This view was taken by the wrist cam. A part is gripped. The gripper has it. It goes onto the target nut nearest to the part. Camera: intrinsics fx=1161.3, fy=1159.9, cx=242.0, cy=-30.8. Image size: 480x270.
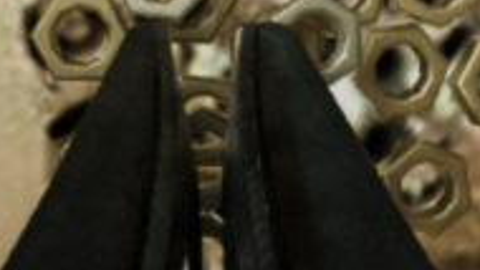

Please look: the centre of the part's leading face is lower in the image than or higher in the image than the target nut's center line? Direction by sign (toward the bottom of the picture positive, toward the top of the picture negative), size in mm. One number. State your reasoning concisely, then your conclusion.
Leading end at (204, 155), target nut at (204, 123)
Gap along the axis ≈ 1.8 mm
Pushed straight on, it lands at (203, 152)
Its miss has a component of 28.8 px toward the bottom of the picture
Scale that way ≈ 11.22 px/mm
Offset = 28.8 / 11.22 = 2.6 mm
Answer: +2.6
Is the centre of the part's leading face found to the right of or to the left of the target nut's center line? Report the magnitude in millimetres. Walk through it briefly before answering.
Leading end at (204, 155), target nut at (204, 123)
Gap along the axis ≈ 1.8 mm
Pushed straight on, it lands at (203, 152)
Its miss has a component of 1.4 px to the left
Scale that way ≈ 11.19 px/mm
Offset = 1.4 / 11.19 = 0.1 mm
Answer: left, 0.1 mm
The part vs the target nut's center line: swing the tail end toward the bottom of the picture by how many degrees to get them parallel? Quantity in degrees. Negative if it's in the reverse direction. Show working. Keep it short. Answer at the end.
Leading end at (204, 155)
10 mm back along its center line: (204, 171)
If it were straight, that would be at (210, 172)
The difference has a component of 0.3 px toward the top of the picture
At about 12.68 px/mm, that's 0.3 / 12.68 = 0.0 mm
Its tail end leans asin(0.0 / 10) = 0° that way
Answer: 0
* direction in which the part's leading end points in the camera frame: [-0.03, 0.03, 1.00]
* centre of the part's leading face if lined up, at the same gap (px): (205, 125)
